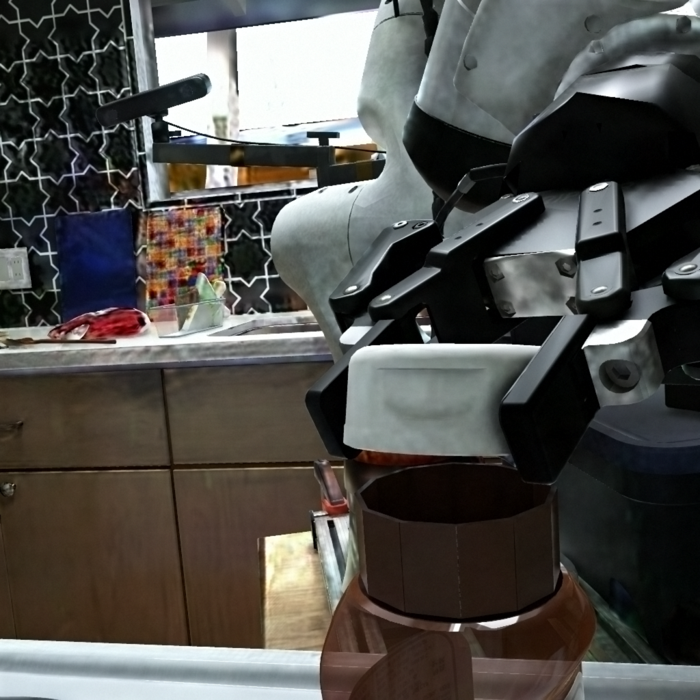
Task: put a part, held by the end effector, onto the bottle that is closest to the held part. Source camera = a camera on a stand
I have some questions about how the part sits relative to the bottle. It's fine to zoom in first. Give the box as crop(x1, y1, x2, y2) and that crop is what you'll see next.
crop(250, 160, 680, 590)
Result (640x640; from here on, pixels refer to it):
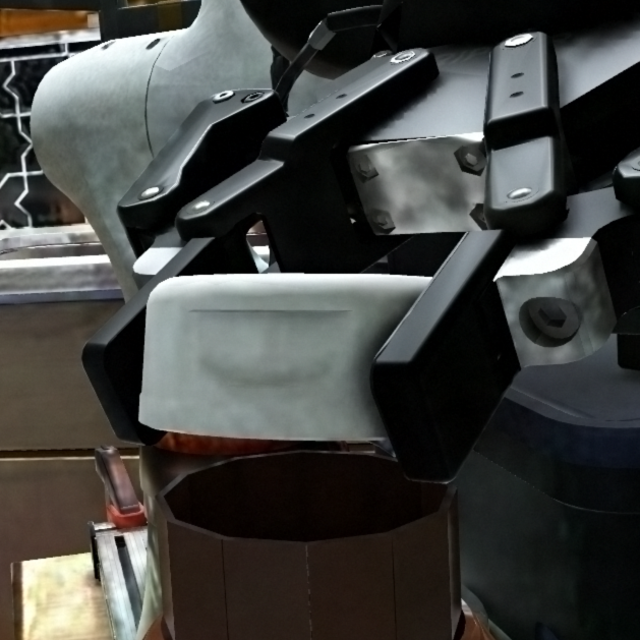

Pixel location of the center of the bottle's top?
(303, 491)

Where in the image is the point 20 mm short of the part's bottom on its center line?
(301, 303)

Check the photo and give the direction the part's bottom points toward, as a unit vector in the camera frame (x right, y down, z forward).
[-0.01, 1.00, -0.03]

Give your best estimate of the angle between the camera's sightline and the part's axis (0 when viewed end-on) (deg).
85 degrees

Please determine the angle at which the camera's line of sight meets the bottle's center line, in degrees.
72 degrees

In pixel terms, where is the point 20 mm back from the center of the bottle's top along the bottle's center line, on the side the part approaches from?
(296, 368)

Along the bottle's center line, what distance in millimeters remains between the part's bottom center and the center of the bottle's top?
8.9 mm

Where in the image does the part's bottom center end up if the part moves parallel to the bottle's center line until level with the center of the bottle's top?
(304, 475)

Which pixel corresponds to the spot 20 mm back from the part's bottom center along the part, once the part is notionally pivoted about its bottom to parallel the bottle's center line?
(294, 304)

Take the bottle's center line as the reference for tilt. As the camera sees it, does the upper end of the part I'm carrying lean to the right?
Yes

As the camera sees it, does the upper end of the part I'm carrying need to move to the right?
No

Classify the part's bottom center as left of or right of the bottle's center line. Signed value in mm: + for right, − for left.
0.3

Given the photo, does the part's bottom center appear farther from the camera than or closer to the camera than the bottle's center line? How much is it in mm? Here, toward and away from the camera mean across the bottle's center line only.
farther, 8.3 mm

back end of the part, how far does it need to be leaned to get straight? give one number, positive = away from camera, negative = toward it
-9°

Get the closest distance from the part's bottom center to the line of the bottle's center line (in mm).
8.3 mm
